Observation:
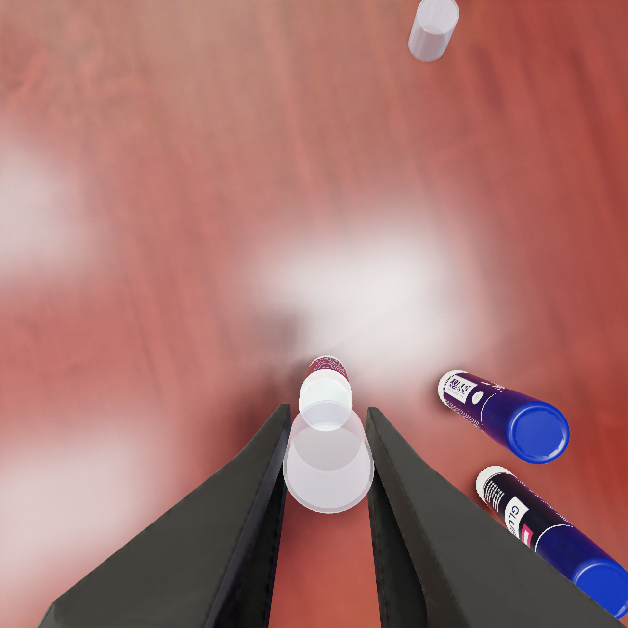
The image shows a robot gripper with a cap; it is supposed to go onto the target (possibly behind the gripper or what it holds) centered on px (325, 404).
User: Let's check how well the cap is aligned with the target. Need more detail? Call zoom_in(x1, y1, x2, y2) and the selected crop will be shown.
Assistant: zoom_in(210, 340, 390, 520)
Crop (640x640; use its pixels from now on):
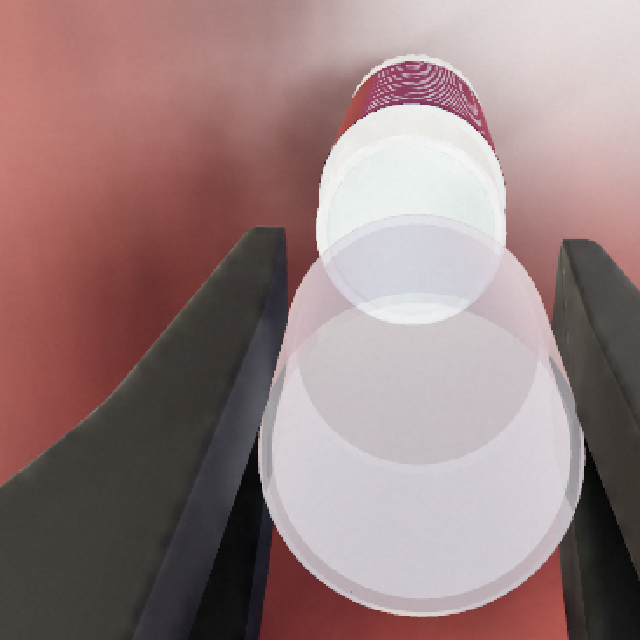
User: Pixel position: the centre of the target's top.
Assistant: x=410, y=230
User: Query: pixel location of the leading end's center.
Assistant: x=417, y=344
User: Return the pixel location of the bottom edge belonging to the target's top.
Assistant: x=410, y=326
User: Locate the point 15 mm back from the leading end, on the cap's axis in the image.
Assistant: x=419, y=407
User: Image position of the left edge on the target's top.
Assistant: x=315, y=229
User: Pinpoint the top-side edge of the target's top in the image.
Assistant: x=410, y=134
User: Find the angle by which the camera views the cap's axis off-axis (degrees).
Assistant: 20
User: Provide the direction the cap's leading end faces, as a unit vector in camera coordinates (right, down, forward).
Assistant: [0.02, -0.02, 1.00]
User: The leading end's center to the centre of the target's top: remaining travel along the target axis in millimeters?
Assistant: Can't tell exactly from nearly end-on: probably 19 to 36 mm. A look from the side would settle it.
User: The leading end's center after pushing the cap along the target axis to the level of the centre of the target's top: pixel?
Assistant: x=418, y=264
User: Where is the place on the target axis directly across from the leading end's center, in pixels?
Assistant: x=407, y=302
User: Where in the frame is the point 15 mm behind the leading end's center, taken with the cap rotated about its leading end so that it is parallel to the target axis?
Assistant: x=416, y=401
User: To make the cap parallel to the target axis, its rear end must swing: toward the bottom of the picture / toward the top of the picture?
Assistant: up
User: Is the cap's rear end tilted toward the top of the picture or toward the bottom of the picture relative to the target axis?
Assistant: down
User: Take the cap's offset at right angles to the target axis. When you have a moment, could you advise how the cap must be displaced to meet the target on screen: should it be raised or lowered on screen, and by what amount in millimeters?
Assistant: Raised, 3.9 mm
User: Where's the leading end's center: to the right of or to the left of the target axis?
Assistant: right
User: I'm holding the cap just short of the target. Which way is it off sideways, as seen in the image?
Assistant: Right.
